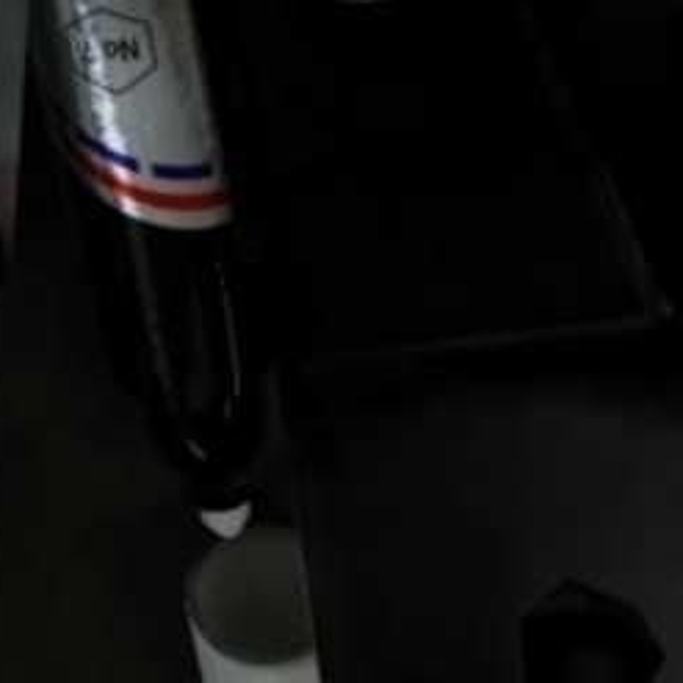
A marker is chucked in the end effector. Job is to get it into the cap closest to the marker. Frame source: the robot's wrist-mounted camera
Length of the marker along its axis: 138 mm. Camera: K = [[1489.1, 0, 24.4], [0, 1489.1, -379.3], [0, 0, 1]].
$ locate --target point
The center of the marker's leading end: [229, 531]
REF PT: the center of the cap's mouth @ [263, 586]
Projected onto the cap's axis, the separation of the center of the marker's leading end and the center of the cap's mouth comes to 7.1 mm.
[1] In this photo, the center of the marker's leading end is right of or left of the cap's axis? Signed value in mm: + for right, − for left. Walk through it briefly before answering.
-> Leading end at [229, 531], cap at [263, 586]
Gap along the axis ≈ 7.1 mm
Pushed straight in, it lands at [241, 593]
Its miss has a component of 22.4 px left
Scale that way ≈ 11.62 px/mm
Offset = 22.4 / 11.62 = 1.9 mm
Answer: -1.9

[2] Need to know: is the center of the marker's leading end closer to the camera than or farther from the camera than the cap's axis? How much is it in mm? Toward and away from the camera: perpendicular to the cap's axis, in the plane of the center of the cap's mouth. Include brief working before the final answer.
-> Leading end at [229, 531], cap at [263, 586]
Gap along the axis ≈ 7.1 mm
Pushed straight in, it lands at [241, 593]
Its miss has a component of 2.5 px closer to the camera
Scale that way ≈ 10.91 px/mm
Offset = 2.5 / 10.91 = 0.2 mm
Answer: 0.2 mm closer

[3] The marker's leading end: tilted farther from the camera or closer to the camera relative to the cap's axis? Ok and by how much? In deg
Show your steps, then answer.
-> Leading end at [229, 531]
50 mm back along its center line: [130, 29]
If it were straight, that would be at [129, 28]
The difference has a component of 1.5 px closer to the camera
At about 7.7 px/mm, that's 1.5 / 7.7 = 0.2 mm
Its rear end leans asin(0.2 / 50) = 0° that way
Answer: 0°
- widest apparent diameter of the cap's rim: 135 px
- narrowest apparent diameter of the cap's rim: 125 px
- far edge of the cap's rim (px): [251, 527]
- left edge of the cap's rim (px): [196, 598]
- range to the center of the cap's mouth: 15.4 cm
